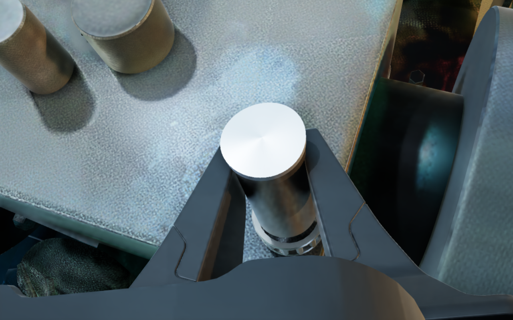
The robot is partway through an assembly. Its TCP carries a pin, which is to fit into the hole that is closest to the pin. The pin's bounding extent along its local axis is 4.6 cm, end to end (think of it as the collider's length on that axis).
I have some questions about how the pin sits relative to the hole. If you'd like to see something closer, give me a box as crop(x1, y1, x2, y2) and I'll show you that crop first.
crop(190, 100, 360, 270)
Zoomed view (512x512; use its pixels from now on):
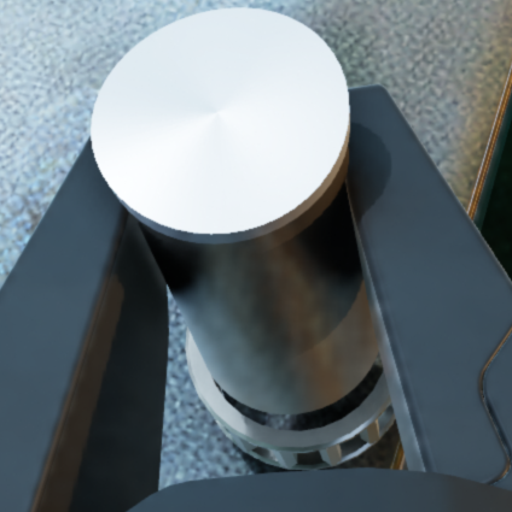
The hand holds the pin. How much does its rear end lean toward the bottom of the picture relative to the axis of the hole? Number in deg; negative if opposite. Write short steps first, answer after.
Leading end at [291, 328]
30 mm back along its center line: [247, 200]
If it were straight, that would be at [262, 246]
The difference has a component of 47.9 px toward the top of the picture
At about 10.52 px/mm, that's 47.9 / 10.52 = 4.6 mm
Its rear end leans asin(4.6 / 30) = 9° that way, so its leading end points toward the bottom of the picture
Final answer: -9
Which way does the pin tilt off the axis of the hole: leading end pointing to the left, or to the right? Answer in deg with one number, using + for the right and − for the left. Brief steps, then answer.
Leading end at [291, 328]
30 mm back along its center line: [247, 200]
If it were straight, that would be at [262, 246]
The difference has a component of 15.0 px to the left
At about 11.04 px/mm, that's 15.0 / 11.04 = 1.4 mm
Its rear end leans asin(1.4 / 30) = 3° that way, so its leading end points to the right
Final answer: 3
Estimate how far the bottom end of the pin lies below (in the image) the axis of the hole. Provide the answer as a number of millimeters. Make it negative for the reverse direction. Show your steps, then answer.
Leading end at [291, 328], hole at [295, 339]
Gap along the axis ≈ 6.0 mm
Pushed straight in, it lands at [295, 341]
Its miss has a component of 2.7 px toward the bottom of the picture
Scale that way ≈ 8.82 px/mm
Offset = 2.7 / 8.82 = 0.3 mm
Final answer: 0.3
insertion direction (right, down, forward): [0.14, 0.33, 0.93]
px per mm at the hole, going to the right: 9.0
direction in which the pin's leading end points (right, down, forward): [0.18, 0.47, 0.87]
